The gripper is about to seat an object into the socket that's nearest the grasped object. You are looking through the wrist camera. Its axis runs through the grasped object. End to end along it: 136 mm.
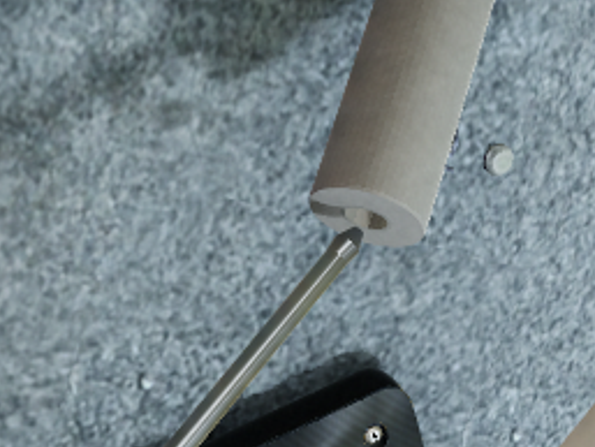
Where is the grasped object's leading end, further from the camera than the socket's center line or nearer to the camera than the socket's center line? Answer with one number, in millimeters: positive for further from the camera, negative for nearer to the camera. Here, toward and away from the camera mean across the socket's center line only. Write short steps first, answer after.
Leading end at (358, 230), socket at (366, 218)
Gap along the axis ≈ 2.4 mm
Pushed straight in, it lands at (362, 216)
Its miss has a component of 0.8 px nearer to the camera
Scale that way ≈ 2.64 px/mm
Offset = 0.8 / 2.64 = 0.3 mm
Answer: -0.3
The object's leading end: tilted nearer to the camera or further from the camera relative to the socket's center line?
Further
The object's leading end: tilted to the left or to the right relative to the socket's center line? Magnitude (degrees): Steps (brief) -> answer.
Leading end at (358, 230)
30 mm back along its center line: (241, 378)
If it were straight, that would be at (301, 410)
The difference has a component of 66.6 px to the left
At about 6.86 px/mm, that's 66.6 / 6.86 = 9.7 mm
Its rear end leans asin(9.7 / 30) = 19° that way, so its leading end points to the right
Answer: Right, 19 degrees
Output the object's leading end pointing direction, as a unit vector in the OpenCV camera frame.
[0.57, -0.75, 0.34]
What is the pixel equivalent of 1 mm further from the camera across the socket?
2.6
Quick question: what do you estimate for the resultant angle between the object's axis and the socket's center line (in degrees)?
19 degrees
